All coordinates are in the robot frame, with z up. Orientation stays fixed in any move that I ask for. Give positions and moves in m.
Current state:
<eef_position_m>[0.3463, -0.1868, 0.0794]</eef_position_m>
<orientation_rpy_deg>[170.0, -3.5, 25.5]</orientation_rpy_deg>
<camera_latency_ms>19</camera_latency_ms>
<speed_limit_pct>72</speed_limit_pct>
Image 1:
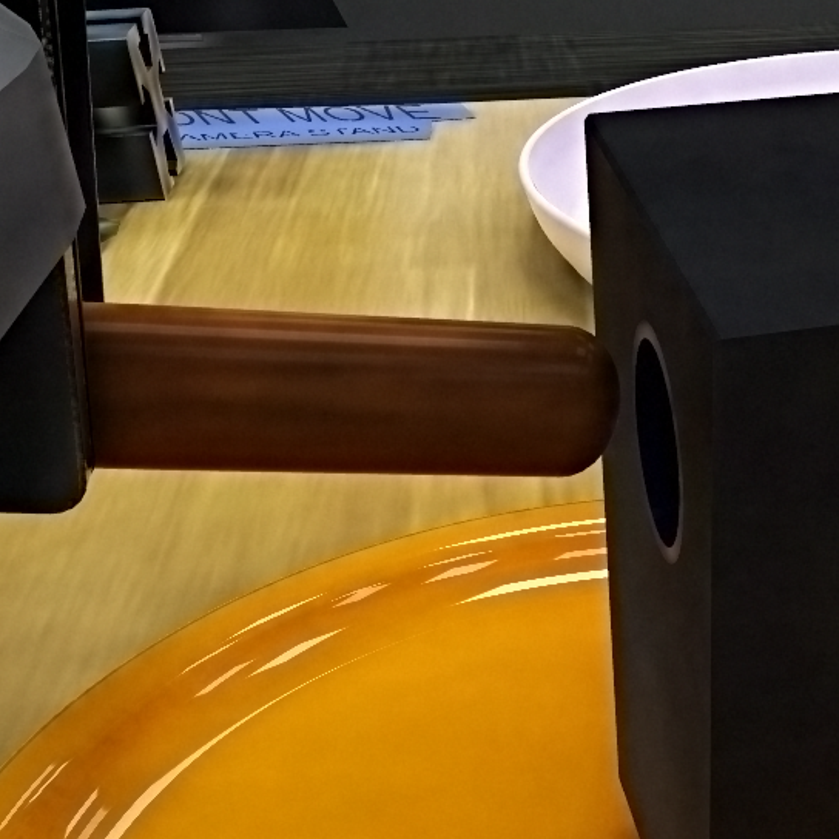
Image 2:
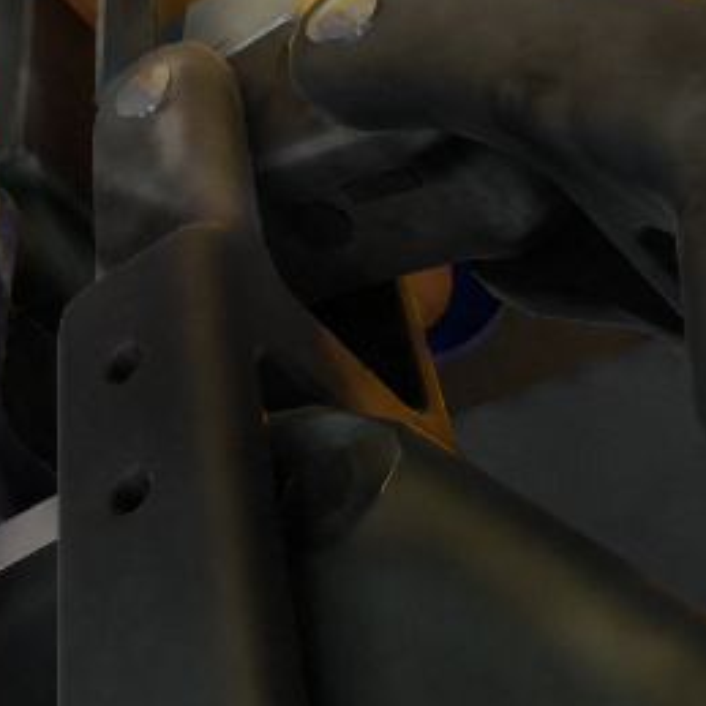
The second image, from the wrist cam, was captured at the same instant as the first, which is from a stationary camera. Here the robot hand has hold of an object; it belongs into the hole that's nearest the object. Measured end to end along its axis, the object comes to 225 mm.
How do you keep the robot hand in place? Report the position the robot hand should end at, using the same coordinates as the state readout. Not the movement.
[0.3463, -0.1868, 0.0794]
